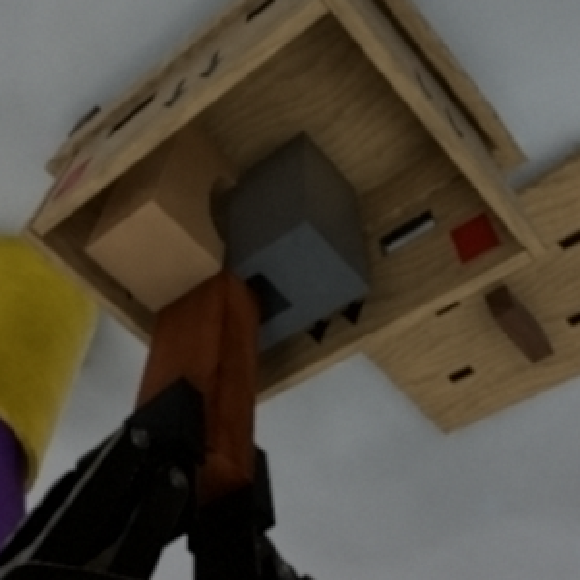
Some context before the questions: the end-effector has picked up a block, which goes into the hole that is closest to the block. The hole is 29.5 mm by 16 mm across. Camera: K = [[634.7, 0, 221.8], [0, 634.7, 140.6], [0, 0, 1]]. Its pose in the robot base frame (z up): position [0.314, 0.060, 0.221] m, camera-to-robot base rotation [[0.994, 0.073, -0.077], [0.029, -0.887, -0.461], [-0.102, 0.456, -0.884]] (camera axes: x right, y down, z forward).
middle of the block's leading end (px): [208, 304]
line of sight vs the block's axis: 41°

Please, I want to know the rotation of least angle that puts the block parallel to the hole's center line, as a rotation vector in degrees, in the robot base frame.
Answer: [1, -1, 0]
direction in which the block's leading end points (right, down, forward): [0.08, -0.45, 0.89]

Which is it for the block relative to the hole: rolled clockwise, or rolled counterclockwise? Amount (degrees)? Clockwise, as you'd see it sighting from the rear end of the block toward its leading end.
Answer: 1° clockwise
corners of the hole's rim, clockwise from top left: [185, 317], [259, 271], [294, 305], [220, 349]

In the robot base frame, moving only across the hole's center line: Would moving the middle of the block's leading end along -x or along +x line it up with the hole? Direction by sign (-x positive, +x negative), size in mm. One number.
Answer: -9.3
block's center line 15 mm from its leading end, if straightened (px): [201, 341]
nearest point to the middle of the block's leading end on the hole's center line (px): [238, 314]
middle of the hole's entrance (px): [239, 311]

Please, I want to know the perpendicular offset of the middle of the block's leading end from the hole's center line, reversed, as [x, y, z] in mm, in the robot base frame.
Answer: [9.3, -2.6, 0.0]
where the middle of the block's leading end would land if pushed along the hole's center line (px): [208, 302]
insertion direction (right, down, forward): [0.10, -0.46, 0.88]
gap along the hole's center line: 1.1 mm

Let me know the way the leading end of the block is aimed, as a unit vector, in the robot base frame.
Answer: [-0.02, -0.01, -1.00]
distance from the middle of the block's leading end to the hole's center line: 9.6 mm
